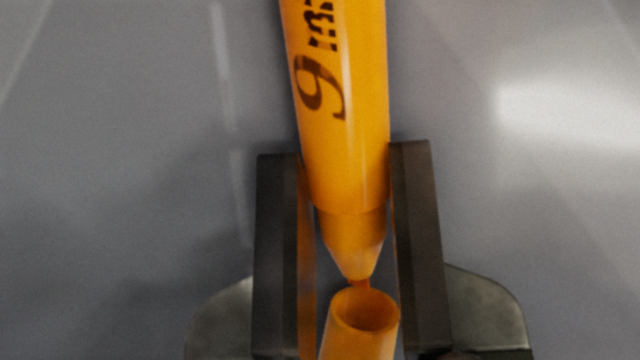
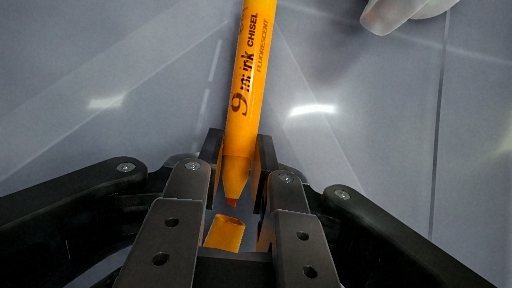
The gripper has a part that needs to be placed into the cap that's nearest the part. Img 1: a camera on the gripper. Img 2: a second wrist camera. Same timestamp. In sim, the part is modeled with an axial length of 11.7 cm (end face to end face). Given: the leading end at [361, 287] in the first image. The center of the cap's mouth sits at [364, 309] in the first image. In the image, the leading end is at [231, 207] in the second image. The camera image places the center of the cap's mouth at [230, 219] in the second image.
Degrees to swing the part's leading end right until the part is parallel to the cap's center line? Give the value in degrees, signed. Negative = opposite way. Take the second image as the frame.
-12
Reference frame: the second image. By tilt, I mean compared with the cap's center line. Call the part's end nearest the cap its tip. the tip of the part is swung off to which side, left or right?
right
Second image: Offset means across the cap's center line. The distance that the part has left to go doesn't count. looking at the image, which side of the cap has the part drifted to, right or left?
left
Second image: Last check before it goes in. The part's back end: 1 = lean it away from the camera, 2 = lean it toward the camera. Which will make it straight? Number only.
1
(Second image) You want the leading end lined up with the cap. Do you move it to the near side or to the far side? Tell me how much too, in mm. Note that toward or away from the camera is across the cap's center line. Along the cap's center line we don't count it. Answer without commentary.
0 mm
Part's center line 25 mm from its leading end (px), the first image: [353, 195]
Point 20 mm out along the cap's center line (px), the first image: [378, 239]
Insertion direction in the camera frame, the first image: [-0.10, 0.84, 0.53]
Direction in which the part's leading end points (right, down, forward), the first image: [0.11, 0.84, 0.54]
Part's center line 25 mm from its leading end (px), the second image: [238, 159]
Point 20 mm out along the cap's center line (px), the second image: [243, 182]
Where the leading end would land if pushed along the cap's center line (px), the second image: [227, 218]
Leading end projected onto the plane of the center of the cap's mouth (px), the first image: [358, 306]
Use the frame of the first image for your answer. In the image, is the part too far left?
Yes
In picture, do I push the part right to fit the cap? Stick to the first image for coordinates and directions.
Yes
